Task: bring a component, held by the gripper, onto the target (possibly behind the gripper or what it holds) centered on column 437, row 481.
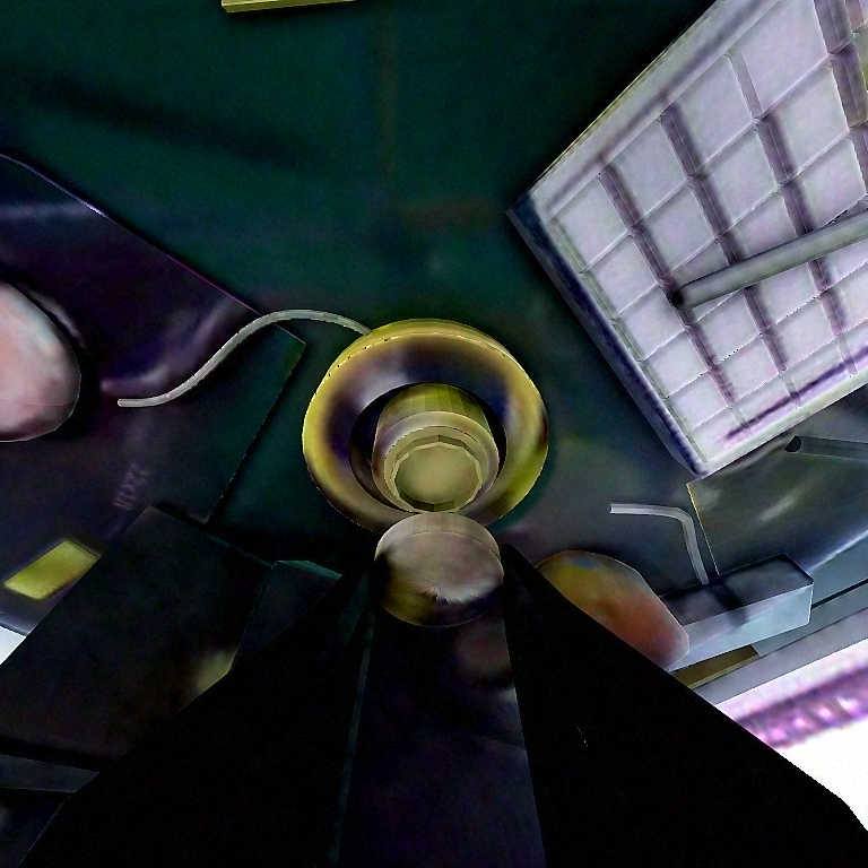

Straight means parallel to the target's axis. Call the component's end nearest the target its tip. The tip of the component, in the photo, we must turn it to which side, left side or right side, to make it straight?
left
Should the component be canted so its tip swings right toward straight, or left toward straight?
Left
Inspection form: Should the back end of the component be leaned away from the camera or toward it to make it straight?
The back end should be leaned 5° away from the camera.
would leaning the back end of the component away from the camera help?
yes
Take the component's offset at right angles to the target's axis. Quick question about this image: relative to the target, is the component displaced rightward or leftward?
It's displaced leftward.
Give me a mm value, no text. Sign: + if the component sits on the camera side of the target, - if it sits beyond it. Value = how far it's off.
-10.7
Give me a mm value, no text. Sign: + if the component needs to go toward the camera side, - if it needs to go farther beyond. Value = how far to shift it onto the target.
10.7
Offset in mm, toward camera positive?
-10.7 mm
